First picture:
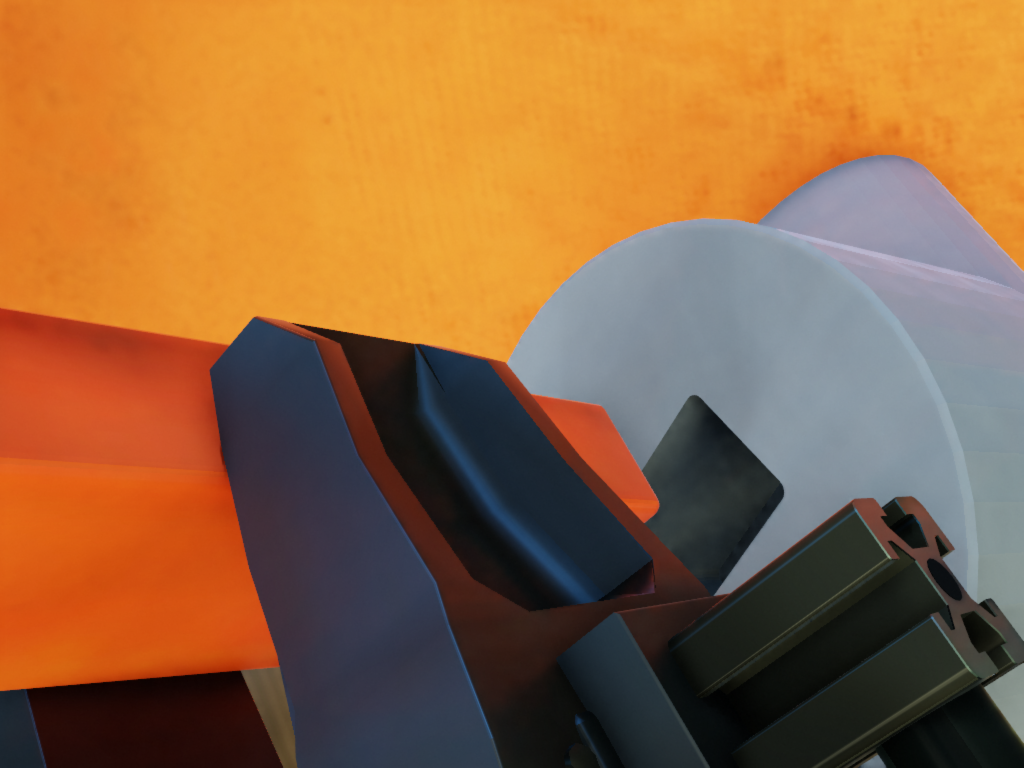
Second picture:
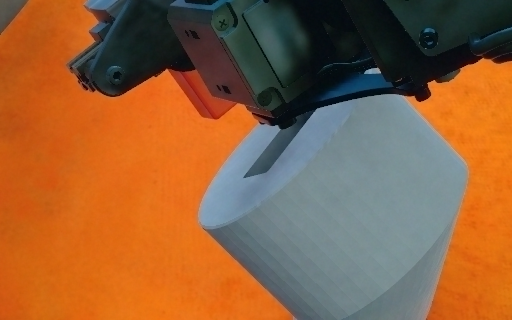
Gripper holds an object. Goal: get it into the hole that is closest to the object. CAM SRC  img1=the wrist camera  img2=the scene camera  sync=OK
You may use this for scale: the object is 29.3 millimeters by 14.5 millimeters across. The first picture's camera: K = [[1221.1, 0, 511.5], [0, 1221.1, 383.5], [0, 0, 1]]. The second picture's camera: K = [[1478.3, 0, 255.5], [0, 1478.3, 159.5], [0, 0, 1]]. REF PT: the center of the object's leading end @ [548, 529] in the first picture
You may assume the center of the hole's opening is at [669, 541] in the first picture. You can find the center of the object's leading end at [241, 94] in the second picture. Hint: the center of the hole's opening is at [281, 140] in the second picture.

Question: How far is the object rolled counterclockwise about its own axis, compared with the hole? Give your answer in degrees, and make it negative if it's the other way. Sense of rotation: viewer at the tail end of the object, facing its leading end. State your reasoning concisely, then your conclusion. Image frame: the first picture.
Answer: Across its leading end, its midline runs from [521, 478] to [577, 583]
Matched to the hole, that would run from [513, 487] to [586, 574]
So it's rolled about 13° clockwise
Answer: -13

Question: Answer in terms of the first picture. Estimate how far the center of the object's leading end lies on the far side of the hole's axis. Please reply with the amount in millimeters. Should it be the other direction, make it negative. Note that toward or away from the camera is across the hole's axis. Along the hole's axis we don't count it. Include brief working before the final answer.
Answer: The first picture: leading end at [548, 529], hole at [669, 541]
The second picture: leading end at [241, 94], hole at [281, 140]
Let g be the gap along the axis, d the offset away from the first picture's camera, and s the offset downward in the first picture
s ≈ -1.8 mm
In the first picture it looks 13.7 mm out along the axis: 0.66 g + 0.75 d + 0.01 s = 13.7
In the second picture it looks 21.0 mm out along the axis: 0.96 g + 0.09 d - 0.25 s = 21.0
Solving: g = 21.5 mm, d = -0.6 mm
Answer: -0.6

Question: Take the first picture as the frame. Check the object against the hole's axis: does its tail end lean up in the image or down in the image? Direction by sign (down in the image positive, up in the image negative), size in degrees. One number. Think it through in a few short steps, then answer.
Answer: Leading end at [548, 529]
50 mm back along its center line: [179, 518]
If it were straight, that would be at [131, 539]
The difference has a component of 18.1 px up in the image
At about 11.75 px/mm, that's 18.1 / 11.75 = 1.5 mm
Its tail end leans asin(1.5 / 50) = 2° that way, so its leading end points down in the image
Answer: -2

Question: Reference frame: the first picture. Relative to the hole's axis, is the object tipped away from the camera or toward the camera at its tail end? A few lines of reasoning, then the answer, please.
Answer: Leading end at [548, 529]
50 mm back along its center line: [179, 518]
If it were straight, that would be at [131, 539]
The difference has a component of 40.6 px toward the camera
At about 5.13 px/mm, that's 40.6 / 5.13 = 7.9 mm
Its tail end leans asin(7.9 / 50) = 9° that way, so its leading end points away from the camera
Answer: Toward

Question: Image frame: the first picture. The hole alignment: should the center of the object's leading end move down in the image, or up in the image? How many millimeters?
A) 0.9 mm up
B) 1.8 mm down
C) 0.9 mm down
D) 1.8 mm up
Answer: B

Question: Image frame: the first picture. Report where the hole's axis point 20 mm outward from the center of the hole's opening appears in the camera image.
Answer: [554, 545]

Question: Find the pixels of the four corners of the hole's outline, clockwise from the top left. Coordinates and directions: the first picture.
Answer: [693, 390], [788, 490], [646, 689], [569, 584]

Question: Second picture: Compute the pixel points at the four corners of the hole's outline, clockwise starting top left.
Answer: [295, 110], [322, 101], [267, 172], [241, 178]

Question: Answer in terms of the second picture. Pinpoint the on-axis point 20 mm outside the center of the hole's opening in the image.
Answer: [242, 100]

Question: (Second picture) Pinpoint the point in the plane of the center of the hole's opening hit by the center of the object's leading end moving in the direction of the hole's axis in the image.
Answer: [283, 137]

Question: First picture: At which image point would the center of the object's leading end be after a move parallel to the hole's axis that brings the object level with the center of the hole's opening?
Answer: [673, 526]

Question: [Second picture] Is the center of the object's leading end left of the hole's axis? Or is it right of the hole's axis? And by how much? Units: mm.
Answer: Right, 1.3 mm

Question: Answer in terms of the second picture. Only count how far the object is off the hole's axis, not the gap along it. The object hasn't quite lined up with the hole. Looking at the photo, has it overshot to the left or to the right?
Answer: It has overshot to the right.
